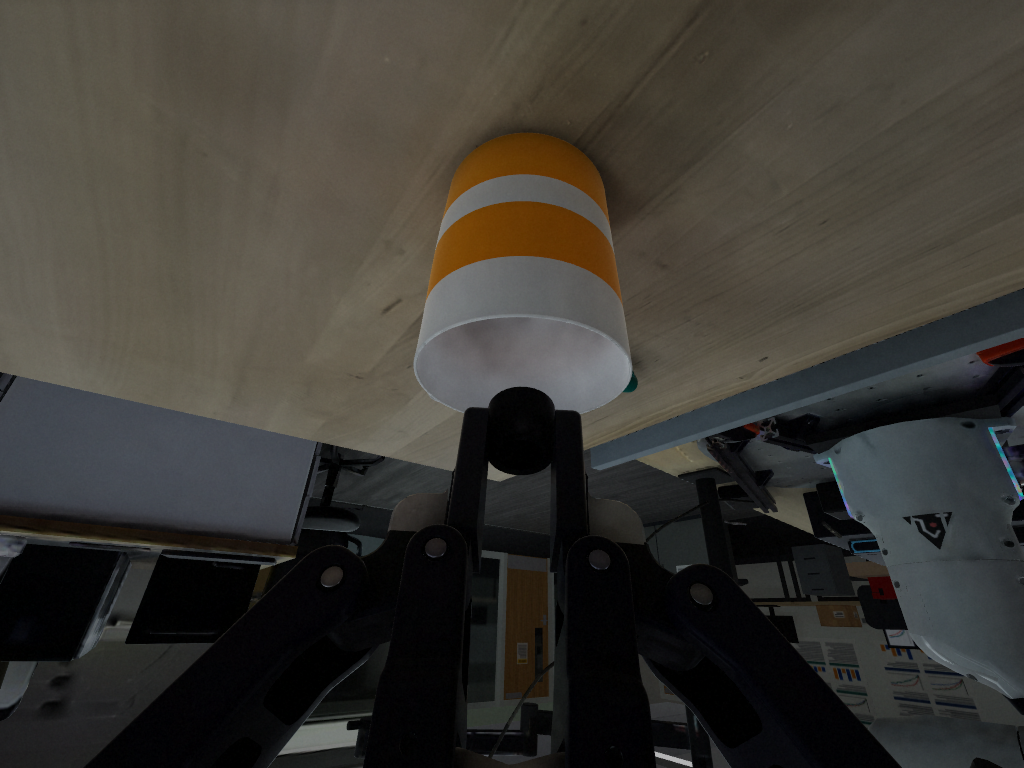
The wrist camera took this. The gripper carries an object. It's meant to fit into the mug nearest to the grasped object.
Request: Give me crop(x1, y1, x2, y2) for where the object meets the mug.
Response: crop(300, 60, 750, 510)
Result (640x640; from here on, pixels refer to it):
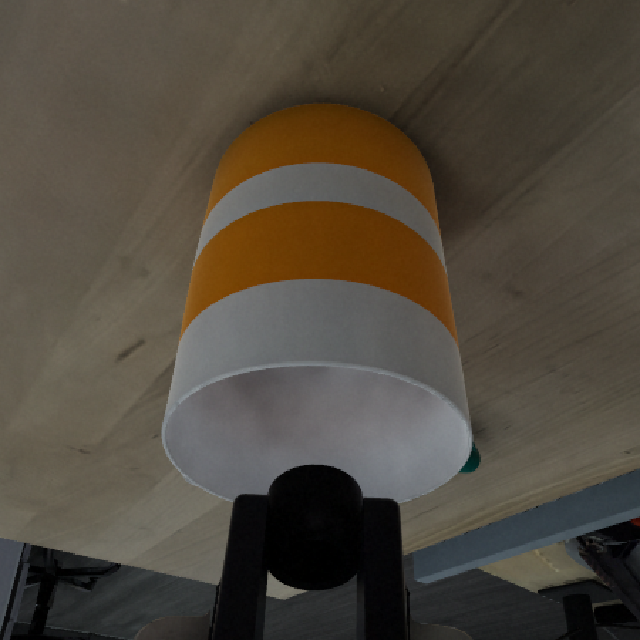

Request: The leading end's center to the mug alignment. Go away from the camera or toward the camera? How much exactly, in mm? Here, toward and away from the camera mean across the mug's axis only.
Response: Away, 7.6 mm

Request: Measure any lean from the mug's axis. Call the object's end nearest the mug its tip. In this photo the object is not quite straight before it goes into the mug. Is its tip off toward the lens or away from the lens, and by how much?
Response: Away from the lens, 20°

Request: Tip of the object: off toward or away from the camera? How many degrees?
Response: Away, 20°

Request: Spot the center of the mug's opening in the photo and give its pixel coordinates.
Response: (315,453)

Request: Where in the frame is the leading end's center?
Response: (314,499)

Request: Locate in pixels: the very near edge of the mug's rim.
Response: (317,364)

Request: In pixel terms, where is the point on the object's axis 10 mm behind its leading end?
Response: (313,534)

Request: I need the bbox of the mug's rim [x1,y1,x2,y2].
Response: [166, 365, 467, 511]

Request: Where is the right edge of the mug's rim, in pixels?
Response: (464,456)

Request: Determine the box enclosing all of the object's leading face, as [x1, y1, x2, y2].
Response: [267, 464, 362, 530]

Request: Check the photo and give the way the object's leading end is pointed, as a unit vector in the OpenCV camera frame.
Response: [0.04, -0.67, 0.74]

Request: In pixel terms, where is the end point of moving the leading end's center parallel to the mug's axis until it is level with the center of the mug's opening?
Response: (315,437)

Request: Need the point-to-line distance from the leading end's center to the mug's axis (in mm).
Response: 7.6 mm
